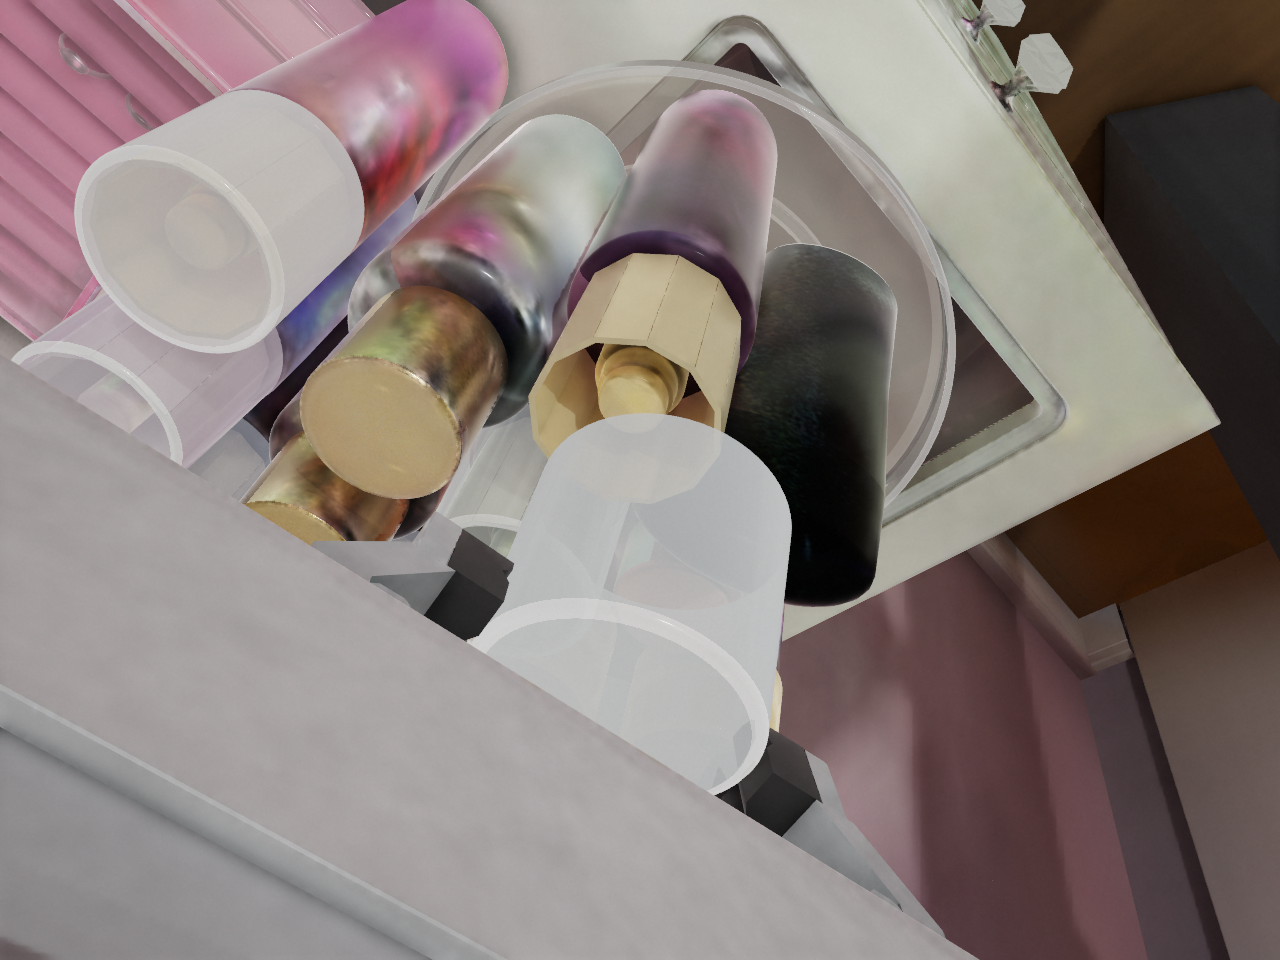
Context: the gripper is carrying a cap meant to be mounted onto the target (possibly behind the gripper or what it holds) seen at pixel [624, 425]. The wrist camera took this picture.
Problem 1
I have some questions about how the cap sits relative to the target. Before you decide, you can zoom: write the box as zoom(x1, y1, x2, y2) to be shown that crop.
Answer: zoom(460, 240, 1020, 800)
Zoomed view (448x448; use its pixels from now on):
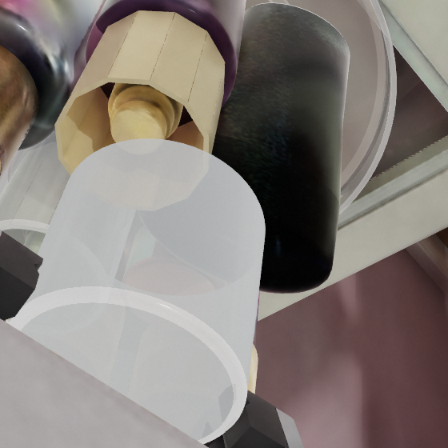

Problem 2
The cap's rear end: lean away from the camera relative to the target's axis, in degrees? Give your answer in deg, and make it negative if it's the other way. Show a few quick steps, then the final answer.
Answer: Leading end at (162, 222)
30 mm back along its center line: (135, 317)
If it were straight, that would be at (138, 312)
The difference has a component of 5.5 px further from the camera
At about 3.34 px/mm, that's 5.5 / 3.34 = 1.6 mm
Its rear end leans asin(1.6 / 30) = 3° that way, so its leading end points nearer to the camera
Final answer: 3

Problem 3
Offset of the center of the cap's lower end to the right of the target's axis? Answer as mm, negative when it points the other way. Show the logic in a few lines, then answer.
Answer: Leading end at (162, 222), target at (131, 148)
Gap along the axis ≈ 29.1 mm
Pushed straight on, it lands at (179, 156)
Its miss has a component of 48.5 px to the right
Scale that way ≈ 3.71 px/mm
Offset = 48.5 / 3.71 = 13.1 mm
Final answer: 13.1

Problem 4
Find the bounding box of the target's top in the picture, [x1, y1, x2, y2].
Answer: [56, 78, 209, 210]

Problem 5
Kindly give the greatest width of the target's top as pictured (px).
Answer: 157 px

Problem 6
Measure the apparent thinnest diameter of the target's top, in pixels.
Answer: 128 px

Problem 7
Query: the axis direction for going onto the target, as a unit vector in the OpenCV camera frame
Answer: [0.18, -0.59, 0.79]

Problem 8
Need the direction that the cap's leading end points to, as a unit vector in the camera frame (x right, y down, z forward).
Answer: [0.20, -0.62, 0.76]
